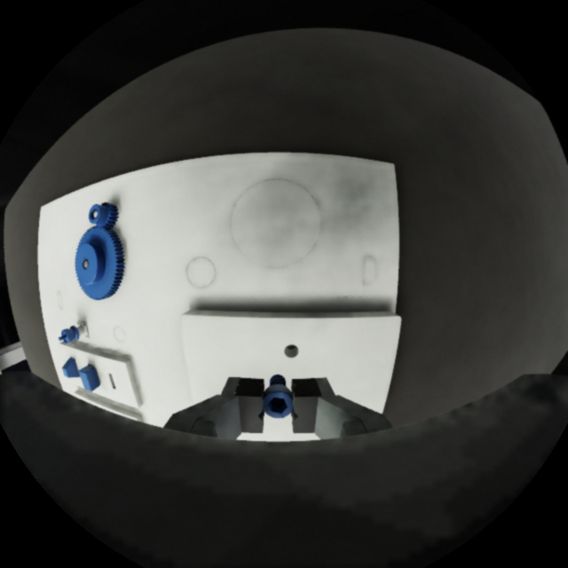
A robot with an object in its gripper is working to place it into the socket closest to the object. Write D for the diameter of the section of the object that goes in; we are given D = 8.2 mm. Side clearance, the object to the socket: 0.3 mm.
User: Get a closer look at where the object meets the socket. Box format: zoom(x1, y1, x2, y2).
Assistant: zoom(230, 330, 360, 460)
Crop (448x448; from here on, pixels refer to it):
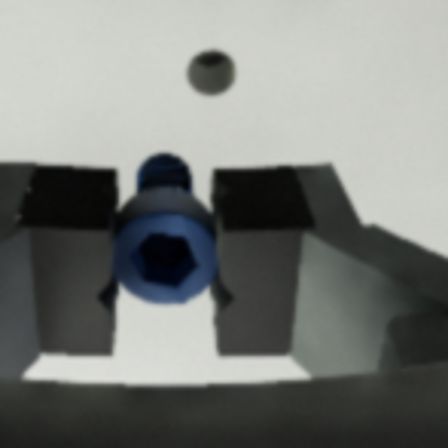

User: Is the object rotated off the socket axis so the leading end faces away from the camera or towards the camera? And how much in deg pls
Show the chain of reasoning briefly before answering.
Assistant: If it were straight, the object would be seen about 32° from end-on
It's seen about 20° from end-on
Its tail end leans 32 - 20 = 12° towards the camera, so its leading end points away from the camera
=> Away, 12°

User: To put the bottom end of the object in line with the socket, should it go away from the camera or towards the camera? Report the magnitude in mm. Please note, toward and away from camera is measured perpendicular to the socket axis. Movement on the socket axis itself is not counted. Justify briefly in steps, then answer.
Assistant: Leading end at [164, 177], socket at [211, 73]
Gap along the axis ≈ 31.7 mm
Pushed straight in, it lands at [168, 88]
Its miss has a component of 14.7 px away from the camera
Scale that way ≈ 4.8 px/mm
Offset = 14.7 / 4.8 = 3.1 mm
=> Towards, 3.1 mm

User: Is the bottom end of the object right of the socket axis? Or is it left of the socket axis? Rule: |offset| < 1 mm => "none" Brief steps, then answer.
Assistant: Leading end at [164, 177], socket at [211, 73]
Gap along the axis ≈ 31.7 mm
Pushed straight in, it lands at [168, 88]
Its miss has a component of 43.1 px left
Scale that way ≈ 5.34 px/mm
Offset = 43.1 / 5.34 = 8.1 mm
=> Left

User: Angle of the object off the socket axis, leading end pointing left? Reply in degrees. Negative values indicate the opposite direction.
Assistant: 1

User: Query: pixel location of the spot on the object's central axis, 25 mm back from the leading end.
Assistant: [162, 248]

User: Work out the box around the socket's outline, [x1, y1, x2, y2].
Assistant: [187, 51, 235, 94]

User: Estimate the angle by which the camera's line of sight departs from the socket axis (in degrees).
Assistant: 24°

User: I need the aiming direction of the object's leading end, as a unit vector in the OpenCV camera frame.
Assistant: [-0.02, 0.09, 1.00]

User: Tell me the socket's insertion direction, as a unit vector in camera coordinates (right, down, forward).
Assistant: [0.00, -0.11, 0.99]

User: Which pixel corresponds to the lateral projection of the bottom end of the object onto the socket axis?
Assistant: [218, 159]

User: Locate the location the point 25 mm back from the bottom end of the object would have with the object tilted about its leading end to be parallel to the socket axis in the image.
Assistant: [158, 283]

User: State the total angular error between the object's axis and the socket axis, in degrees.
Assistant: 12°
